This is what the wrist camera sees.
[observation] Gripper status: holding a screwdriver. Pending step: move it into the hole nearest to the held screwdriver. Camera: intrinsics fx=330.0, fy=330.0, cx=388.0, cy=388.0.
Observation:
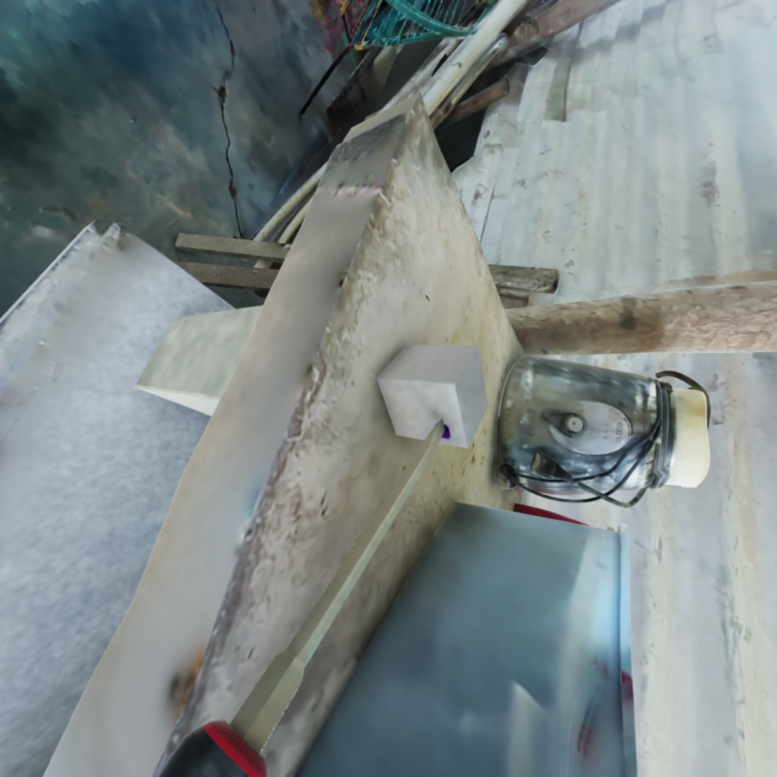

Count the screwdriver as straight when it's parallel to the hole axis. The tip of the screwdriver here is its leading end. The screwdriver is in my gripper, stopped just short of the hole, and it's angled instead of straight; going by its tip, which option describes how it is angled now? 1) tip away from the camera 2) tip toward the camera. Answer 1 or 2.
1

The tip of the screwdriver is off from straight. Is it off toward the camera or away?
away

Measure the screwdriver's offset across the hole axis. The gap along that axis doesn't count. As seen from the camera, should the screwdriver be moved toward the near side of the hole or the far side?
far

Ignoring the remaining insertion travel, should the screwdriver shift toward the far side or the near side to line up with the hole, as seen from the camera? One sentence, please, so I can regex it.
It should shift toward the far side.

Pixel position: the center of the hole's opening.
(442, 431)

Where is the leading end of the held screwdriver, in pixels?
(443, 424)

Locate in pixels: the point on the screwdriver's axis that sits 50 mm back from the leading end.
(402, 489)

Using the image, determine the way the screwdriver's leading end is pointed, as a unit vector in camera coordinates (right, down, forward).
[0.48, -0.51, 0.71]

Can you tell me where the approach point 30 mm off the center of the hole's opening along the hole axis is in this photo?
(420, 469)

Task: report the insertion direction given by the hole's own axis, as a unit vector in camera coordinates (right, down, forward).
[0.49, -0.57, 0.65]

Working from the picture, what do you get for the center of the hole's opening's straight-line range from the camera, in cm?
19.4 cm

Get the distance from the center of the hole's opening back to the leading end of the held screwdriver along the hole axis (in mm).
1.6 mm

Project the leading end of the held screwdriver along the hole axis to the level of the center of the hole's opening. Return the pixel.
(444, 422)
